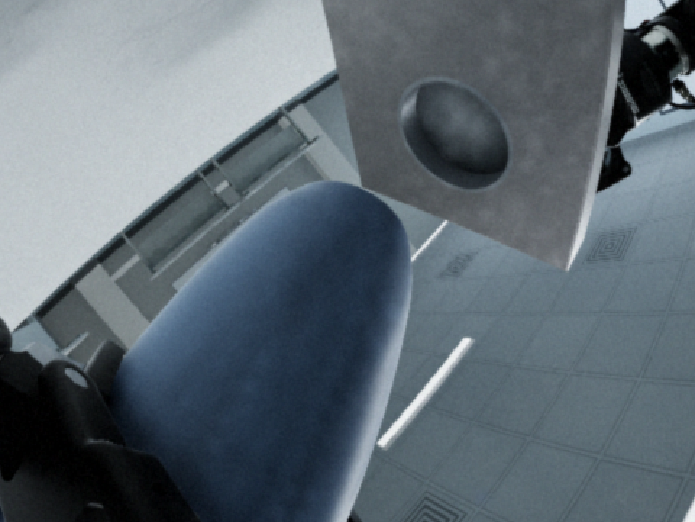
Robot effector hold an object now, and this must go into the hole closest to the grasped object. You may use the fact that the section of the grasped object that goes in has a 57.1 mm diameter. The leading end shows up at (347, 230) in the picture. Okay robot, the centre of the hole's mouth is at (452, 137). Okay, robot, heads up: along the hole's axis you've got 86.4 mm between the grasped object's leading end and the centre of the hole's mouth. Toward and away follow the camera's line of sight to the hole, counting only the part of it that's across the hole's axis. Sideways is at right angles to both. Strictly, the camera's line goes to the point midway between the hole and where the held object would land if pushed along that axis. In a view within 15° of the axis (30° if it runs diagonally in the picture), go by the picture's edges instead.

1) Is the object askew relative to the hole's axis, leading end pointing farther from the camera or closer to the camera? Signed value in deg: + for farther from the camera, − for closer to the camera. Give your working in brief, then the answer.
If it were straight, the object would be seen about 62° from end-on
It's seen about 51° from end-on
Its tail end leans 62 - 51 = 11° closer to the camera, so its leading end points farther from the camera
Answer: 11

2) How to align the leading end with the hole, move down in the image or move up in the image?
Down

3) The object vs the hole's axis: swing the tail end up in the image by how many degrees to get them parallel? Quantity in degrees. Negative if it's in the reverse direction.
13

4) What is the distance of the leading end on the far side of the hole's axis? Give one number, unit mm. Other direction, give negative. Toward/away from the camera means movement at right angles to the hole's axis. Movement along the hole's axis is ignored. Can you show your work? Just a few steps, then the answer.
Leading end at (347, 230), hole at (452, 137)
Gap along the axis ≈ 86.4 mm
Pushed straight in, it lands at (463, 117)
Its miss has a component of 21.7 px closer to the camera
Scale that way ≈ 1.47 px/mm
Offset = 21.7 / 1.47 = 14.8 mm
Answer: -14.8

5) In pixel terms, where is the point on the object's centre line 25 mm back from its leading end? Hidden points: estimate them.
(319, 281)

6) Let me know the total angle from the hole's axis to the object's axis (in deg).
18
